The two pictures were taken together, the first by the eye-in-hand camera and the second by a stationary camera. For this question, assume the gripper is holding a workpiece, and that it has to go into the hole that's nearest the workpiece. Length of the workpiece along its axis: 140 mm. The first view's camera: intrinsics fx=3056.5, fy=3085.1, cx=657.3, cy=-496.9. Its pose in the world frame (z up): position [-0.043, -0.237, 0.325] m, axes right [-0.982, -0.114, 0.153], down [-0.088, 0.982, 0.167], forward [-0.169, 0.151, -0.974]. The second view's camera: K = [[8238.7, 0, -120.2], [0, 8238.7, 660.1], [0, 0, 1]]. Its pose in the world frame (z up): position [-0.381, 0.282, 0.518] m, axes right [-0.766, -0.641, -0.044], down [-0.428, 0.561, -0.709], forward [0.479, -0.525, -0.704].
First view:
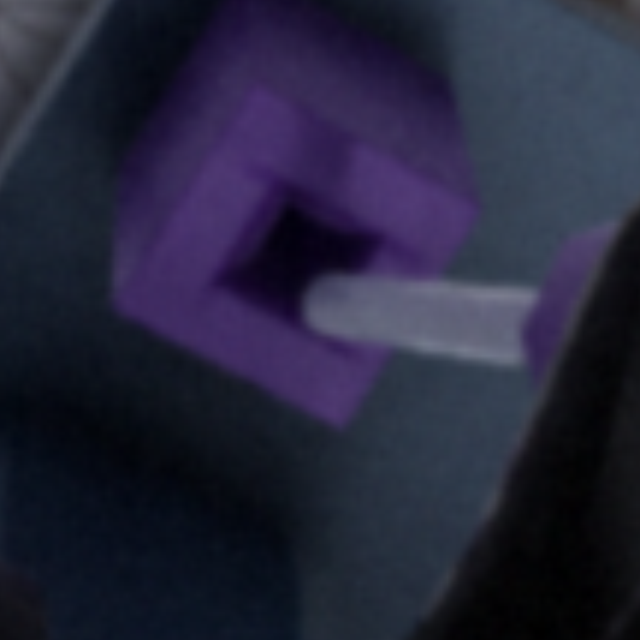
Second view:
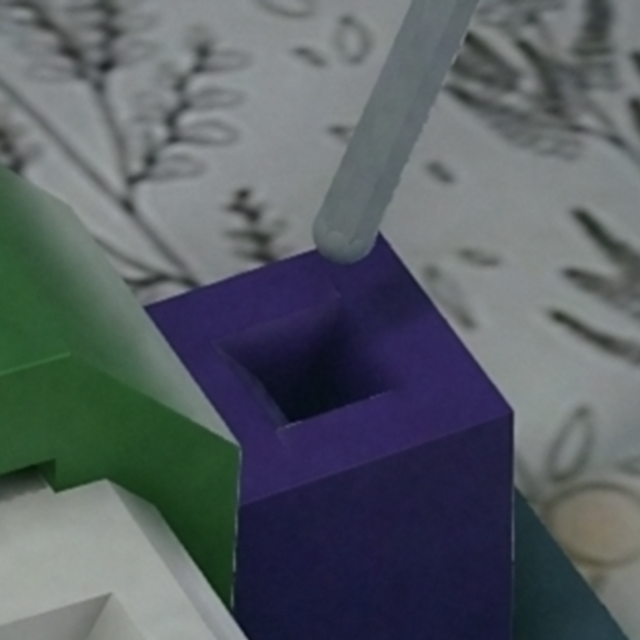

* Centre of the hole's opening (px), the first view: (298, 258)
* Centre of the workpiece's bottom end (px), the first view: (325, 303)
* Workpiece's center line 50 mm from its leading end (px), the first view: (486, 323)
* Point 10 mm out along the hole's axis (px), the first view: (302, 302)
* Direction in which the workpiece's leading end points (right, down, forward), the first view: [-0.35, 0.21, 0.91]
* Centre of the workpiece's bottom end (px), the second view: (332, 257)
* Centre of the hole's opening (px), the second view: (308, 363)
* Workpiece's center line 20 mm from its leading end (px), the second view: (420, 58)
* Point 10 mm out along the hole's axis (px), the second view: (307, 275)
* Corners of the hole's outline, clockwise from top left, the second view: (218, 343), (338, 303), (397, 383), (277, 424)
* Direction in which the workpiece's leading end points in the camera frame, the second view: [-0.33, 0.79, 0.52]
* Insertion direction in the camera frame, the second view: [0.04, 0.71, 0.70]
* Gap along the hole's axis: 12.3 mm
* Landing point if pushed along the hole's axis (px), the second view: (333, 366)
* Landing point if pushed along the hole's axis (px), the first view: (319, 249)
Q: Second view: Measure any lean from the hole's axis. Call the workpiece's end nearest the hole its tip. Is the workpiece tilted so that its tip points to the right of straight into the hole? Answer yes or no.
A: no
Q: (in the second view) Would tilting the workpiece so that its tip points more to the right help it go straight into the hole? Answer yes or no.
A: yes
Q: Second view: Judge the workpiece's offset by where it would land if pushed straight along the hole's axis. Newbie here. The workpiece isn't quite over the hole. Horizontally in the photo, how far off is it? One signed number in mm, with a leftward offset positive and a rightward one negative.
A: -2.1 mm
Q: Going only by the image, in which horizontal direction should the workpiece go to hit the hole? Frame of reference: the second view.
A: Leftward
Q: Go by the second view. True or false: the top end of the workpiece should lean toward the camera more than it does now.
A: True
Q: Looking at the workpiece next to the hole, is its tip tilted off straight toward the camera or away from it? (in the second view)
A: Its tip is tilted off toward the camera.
